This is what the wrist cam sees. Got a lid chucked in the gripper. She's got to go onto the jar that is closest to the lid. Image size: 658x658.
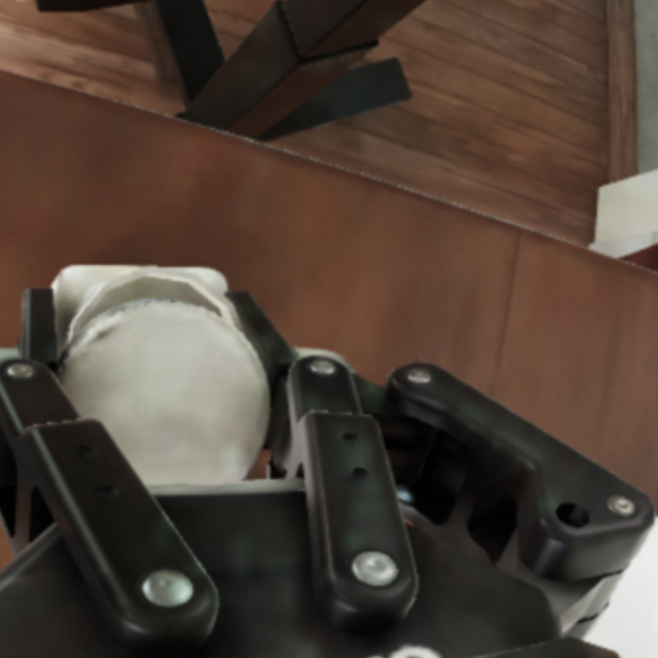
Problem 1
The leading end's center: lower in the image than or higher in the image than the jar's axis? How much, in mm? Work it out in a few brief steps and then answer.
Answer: Leading end at [156, 407], jar at [159, 359]
Gap along the axis ≈ 2.1 mm
Pushed straight on, it lands at [154, 406]
Its miss has a component of 46.1 px toward the bottom of the picture
Scale that way ≈ 4.82 px/mm
Offset = 46.1 / 4.82 = 9.6 mm
=> 9.6 mm lower

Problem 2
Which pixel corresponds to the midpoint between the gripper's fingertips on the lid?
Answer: [133, 321]

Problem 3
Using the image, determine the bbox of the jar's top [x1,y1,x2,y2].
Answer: [66, 267, 248, 451]

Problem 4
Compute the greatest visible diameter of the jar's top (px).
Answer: 185

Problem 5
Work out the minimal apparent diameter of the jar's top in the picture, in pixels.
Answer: 179

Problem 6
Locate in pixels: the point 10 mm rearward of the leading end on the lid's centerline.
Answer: [165, 413]

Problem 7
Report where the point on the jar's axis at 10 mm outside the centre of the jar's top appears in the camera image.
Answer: [169, 362]

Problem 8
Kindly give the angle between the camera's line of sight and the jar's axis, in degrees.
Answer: 11

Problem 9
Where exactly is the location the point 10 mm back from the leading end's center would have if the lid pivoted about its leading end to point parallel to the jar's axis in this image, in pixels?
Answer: [166, 413]
